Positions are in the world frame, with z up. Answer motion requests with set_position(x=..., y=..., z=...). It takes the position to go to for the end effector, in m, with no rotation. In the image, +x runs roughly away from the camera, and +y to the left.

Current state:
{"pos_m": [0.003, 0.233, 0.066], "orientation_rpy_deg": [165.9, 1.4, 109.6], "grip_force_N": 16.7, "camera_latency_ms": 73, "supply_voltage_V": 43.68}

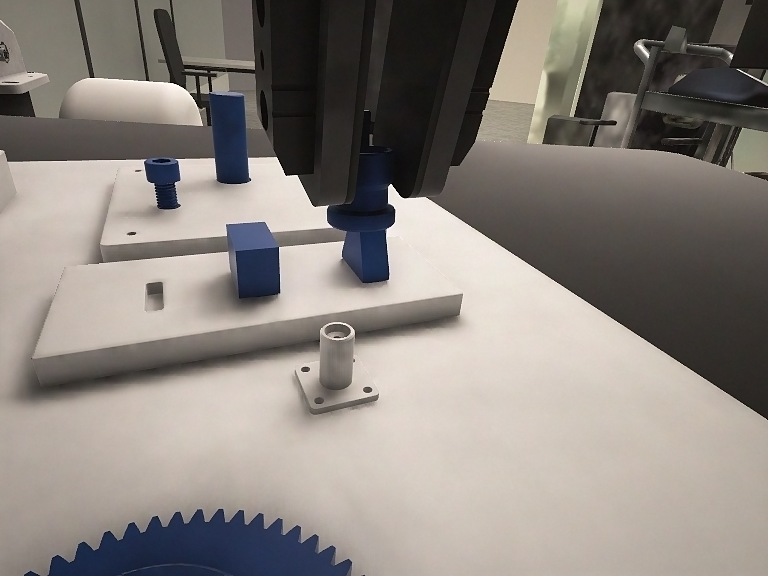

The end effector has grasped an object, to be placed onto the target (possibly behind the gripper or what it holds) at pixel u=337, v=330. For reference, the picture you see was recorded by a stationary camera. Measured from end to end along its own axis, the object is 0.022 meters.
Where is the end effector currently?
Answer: [0.003, 0.233, 0.066]
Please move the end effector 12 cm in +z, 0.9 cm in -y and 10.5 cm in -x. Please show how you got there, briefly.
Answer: Now at [0.003, 0.233, 0.066]
Move by [-0.105, -0.009, 0.120]
x: 0.003 - 0.105 = -0.102
y: 0.233 - 0.009 = 0.224
z: 0.066 + 0.120 = 0.186
Answer: set_position(x=-0.102, y=0.224, z=0.186)
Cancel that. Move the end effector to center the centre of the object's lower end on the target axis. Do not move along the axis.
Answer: set_position(x=0.002, y=0.237, z=0.066)
